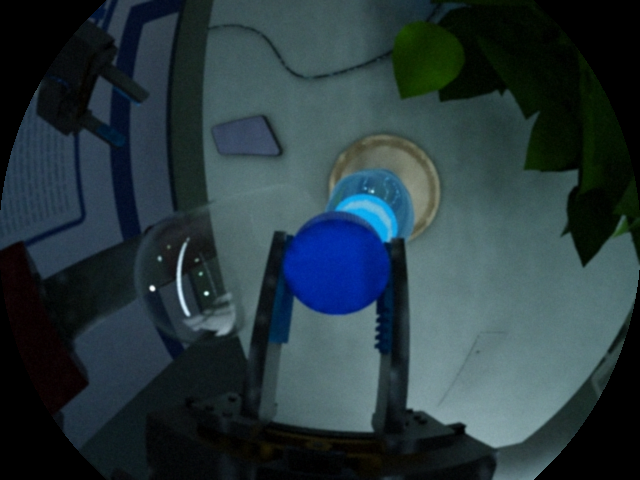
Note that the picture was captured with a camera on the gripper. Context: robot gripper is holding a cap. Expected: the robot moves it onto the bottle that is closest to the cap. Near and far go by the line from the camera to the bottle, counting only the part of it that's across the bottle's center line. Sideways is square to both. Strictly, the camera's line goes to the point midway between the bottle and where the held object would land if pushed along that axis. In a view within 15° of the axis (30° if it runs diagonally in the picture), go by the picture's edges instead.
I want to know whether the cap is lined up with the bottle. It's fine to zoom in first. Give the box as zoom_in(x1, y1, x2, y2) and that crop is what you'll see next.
zoom_in(240, 130, 420, 310)
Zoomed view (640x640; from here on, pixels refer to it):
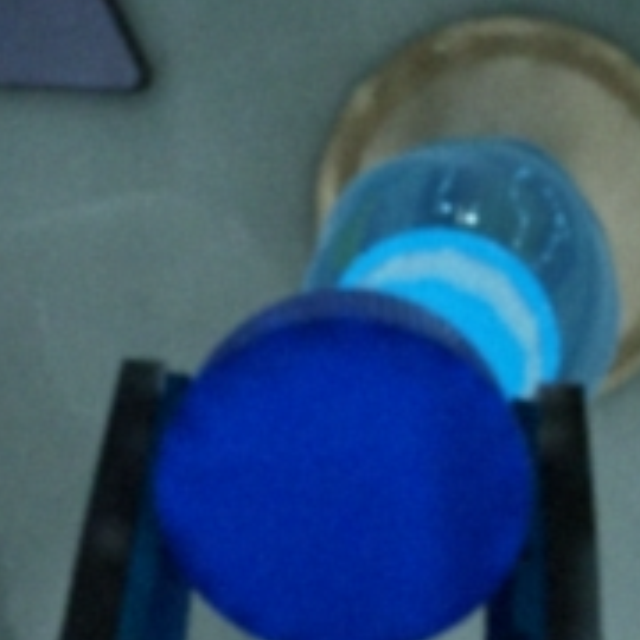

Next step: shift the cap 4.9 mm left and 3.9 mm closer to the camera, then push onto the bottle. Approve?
Not yet. That move goes the wrong way. Tilt the cap's rear end 10.7° left and 6.9° farther from the camera, pivoting on its leading end. Shift the cap 4.9 mm right and 3.9 mm closer to the camera. Then slide it straight on.

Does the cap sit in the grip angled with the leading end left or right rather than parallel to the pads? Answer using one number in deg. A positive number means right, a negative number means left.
-1.4

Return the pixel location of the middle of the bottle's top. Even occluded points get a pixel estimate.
[420, 384]

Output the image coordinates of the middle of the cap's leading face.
[347, 440]

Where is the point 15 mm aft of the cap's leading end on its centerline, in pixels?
[343, 491]

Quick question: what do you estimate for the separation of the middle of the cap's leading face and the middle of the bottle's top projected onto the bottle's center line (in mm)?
20.8

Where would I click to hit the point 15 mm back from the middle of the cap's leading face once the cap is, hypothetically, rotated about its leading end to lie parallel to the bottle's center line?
[314, 491]
